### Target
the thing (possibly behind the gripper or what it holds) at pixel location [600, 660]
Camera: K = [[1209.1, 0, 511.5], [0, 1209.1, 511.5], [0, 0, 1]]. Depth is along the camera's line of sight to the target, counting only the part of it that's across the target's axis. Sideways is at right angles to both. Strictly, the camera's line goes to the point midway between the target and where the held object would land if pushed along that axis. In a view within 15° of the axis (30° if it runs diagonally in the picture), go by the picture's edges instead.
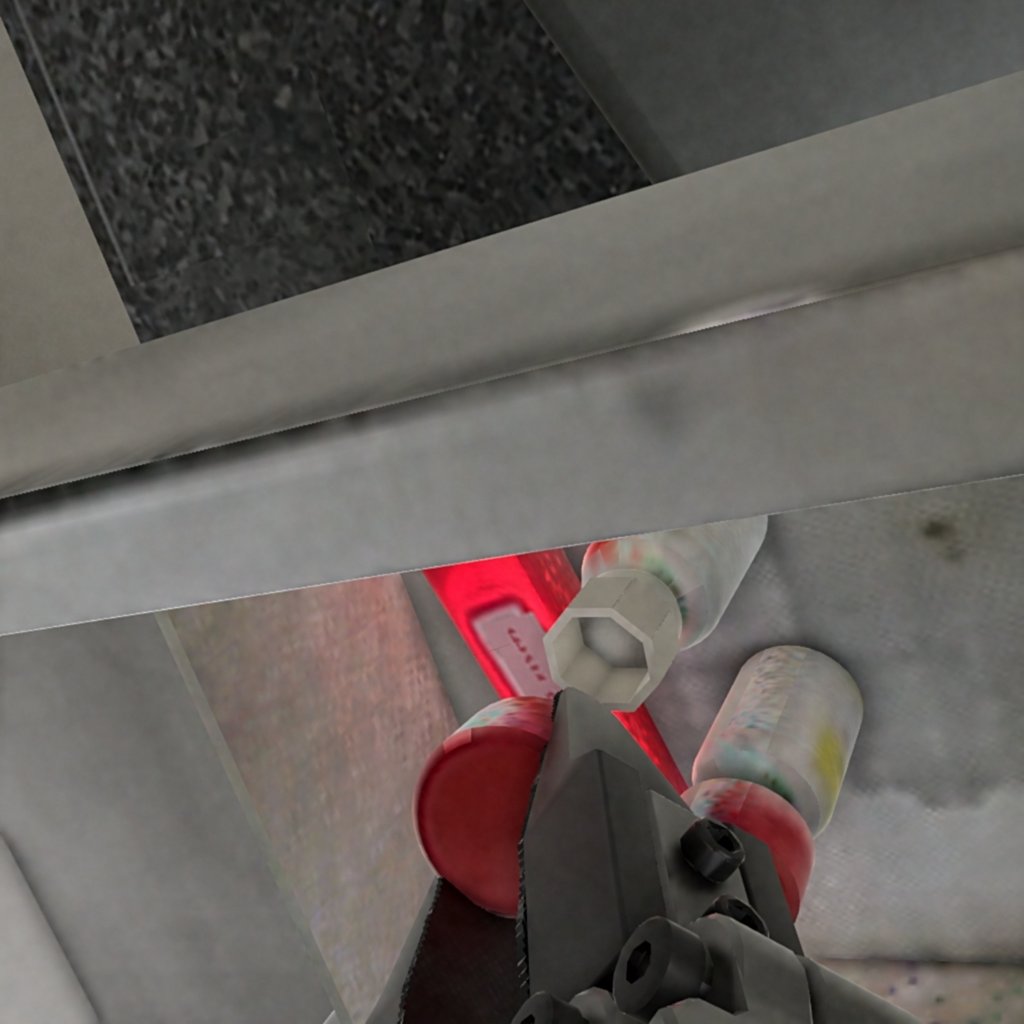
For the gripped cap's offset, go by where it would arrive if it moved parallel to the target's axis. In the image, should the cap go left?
Yes
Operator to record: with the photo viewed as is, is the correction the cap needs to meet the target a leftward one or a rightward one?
Leftward
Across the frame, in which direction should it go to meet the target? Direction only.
left
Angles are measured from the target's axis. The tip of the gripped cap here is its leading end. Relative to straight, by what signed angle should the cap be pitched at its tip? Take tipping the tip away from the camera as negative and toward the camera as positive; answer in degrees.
+15.7°
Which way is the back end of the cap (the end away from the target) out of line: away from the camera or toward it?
Toward it
